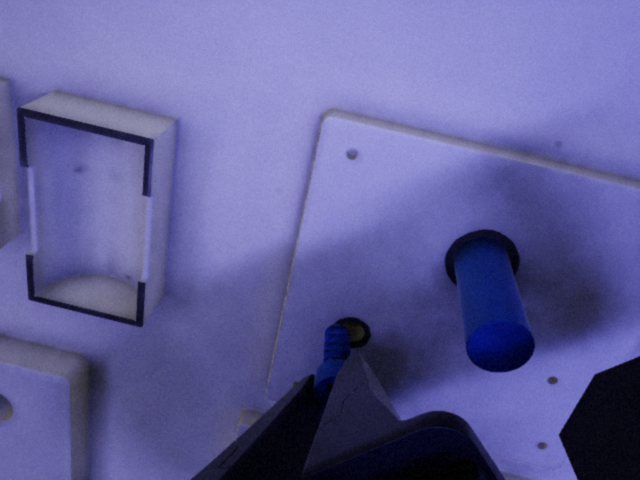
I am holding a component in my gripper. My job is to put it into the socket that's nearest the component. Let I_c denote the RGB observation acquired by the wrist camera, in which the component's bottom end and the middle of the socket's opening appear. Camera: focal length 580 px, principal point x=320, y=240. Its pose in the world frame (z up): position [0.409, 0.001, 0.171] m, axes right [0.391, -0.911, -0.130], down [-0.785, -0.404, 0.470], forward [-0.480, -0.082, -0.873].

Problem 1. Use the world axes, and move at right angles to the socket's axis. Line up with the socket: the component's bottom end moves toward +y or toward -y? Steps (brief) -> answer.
Move to the right ≈ 4.5 mm, along [0.30, -0.95, 0.00]
Move away from the viewer ≈ 1.1 mm, along [-0.95, -0.30, 0.00]
y: 4.5 × -0.95 + 1.1 × -0.3 = -4.6 mm
Final answer: -y
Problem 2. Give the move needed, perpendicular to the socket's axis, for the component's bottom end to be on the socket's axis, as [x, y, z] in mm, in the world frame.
[0.4, -4.7, 0.0]
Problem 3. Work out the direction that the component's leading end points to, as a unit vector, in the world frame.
[-0.05, 0.07, -1.00]
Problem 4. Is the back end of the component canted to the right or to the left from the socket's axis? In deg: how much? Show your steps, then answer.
Leading end at x=337, y=334
20 mm back along its center line: x=336, y=374
If it were straight, that would be at x=330, y=375
The difference has a component of 5.8 px to the right
At about 3.35 px/mm, that's 5.8 / 3.35 = 1.7 mm
Its back end leans asin(1.7 / 20) = 5° that way, so its leading end points to the left
Final answer: Right, 5°
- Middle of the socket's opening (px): x=351, y=332
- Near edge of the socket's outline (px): x=353, y=322
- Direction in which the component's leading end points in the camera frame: [0.04, -0.46, 0.89]
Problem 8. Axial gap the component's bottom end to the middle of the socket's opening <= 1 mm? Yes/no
No
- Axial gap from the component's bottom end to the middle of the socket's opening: 3.4 mm
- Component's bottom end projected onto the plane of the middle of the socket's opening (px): x=338, y=328
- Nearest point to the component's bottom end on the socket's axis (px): x=350, y=339
